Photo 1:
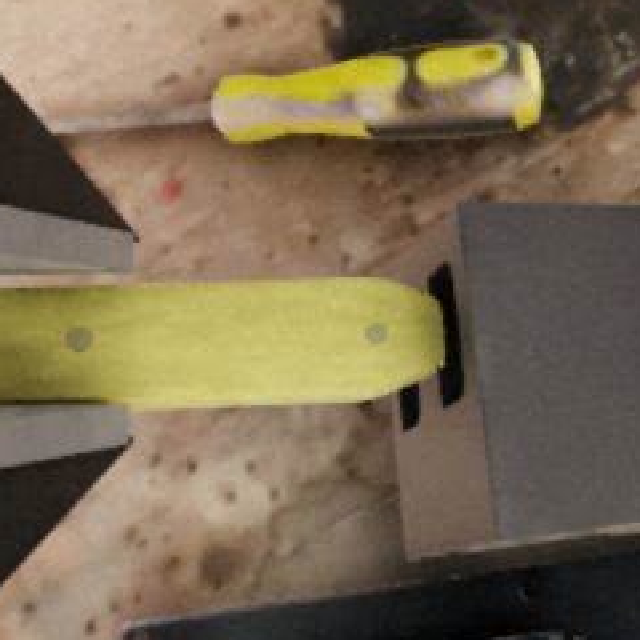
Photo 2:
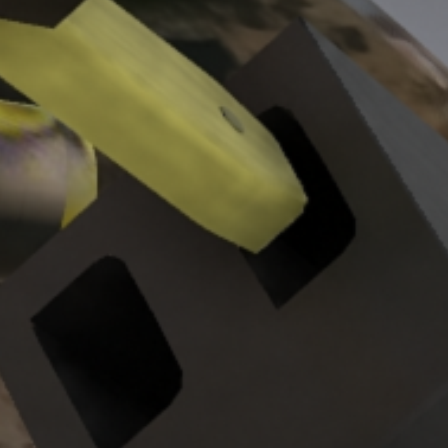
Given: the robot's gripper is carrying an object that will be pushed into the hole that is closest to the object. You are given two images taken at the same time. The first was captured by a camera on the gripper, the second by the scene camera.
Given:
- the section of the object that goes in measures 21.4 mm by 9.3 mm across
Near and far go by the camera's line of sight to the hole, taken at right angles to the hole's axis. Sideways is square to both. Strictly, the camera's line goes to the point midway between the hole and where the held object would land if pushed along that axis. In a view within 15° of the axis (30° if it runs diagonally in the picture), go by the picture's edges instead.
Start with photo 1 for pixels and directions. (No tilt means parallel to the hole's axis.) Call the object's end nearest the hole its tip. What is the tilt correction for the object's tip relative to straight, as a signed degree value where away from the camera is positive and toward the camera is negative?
+2°
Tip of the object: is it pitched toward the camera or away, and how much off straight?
Toward, 2°
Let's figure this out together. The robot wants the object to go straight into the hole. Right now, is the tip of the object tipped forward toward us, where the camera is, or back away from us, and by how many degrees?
Forward toward us, 2 degrees.
